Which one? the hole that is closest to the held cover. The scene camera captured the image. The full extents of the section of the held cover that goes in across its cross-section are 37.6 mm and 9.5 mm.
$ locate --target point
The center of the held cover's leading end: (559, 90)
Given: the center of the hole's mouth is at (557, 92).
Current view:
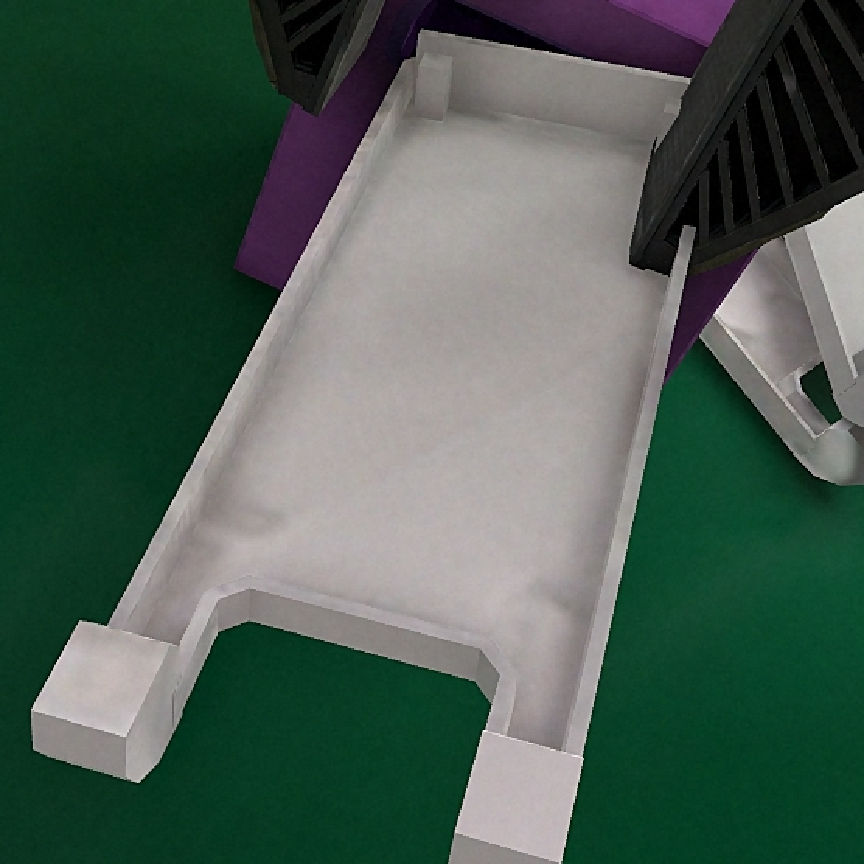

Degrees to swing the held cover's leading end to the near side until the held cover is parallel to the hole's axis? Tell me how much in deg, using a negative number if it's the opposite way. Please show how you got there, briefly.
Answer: If it were straight, the held cover would be seen about 31° from end-on
It's seen about 30° from end-on
Its tail end leans 31 - 30 = 1° to the near side, so its leading end points to the far side
Answer: 1
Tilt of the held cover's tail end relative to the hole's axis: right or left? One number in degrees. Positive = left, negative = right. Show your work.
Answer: Leading end at (559, 90)
50 mm back along its center line: (464, 347)
If it were straight, that would be at (461, 348)
The difference has a component of 2.4 px right
At about 10.46 px/mm, that's 2.4 / 10.46 = 0.2 mm
Its tail end leans asin(0.2 / 50) = 0° that way
Answer: 0
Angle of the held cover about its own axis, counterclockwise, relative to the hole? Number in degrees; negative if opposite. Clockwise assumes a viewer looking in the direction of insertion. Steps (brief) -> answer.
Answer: Across its leading end, its midline runs from (405, 61) to (718, 120)
Matched to the hole, that would run from (414, 25) to (703, 156)
So it's rolled about 15° counterclockwise
Answer: 15
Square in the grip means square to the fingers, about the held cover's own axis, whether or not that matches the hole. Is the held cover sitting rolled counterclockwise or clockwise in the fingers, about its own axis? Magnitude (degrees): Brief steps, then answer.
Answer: Across its leading end, its midline runs from (405, 61) to (718, 120)
Square in the fingers, that would run from (416, 22) to (702, 158)
So it's rolled about 17° counterclockwise
Answer: 17 degrees counterclockwise
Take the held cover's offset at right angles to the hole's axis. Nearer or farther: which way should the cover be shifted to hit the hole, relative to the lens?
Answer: Farther
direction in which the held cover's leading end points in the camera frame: [0.30, -0.66, 0.69]
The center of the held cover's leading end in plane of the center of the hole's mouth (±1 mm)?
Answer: no
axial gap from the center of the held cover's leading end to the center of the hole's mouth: 3.9 mm
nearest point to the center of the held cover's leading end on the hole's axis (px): (550, 108)
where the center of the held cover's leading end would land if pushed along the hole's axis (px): (565, 74)
